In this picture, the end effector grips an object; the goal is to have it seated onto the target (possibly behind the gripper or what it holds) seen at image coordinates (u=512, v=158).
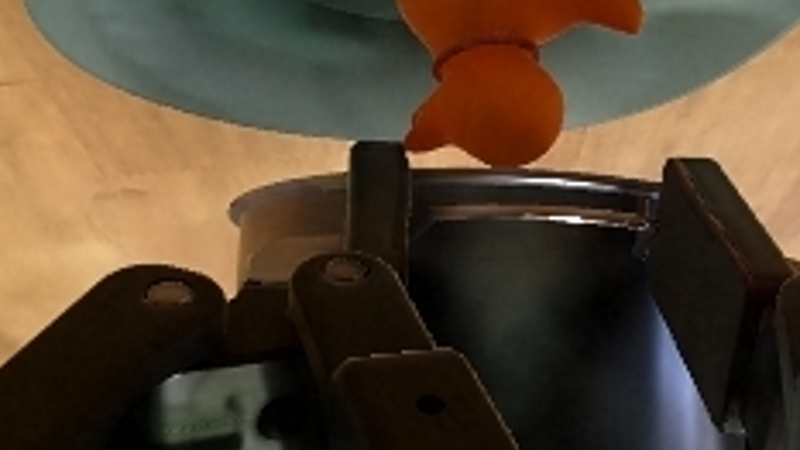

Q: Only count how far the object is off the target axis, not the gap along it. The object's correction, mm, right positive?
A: 7.4 mm

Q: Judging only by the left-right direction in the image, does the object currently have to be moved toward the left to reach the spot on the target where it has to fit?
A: No

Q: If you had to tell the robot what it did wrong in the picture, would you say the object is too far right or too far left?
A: I'd say it's too far left.

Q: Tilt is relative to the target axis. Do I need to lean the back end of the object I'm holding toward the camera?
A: Yes.

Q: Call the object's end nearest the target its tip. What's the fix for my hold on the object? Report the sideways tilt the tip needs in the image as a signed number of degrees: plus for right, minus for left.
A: -8.9°
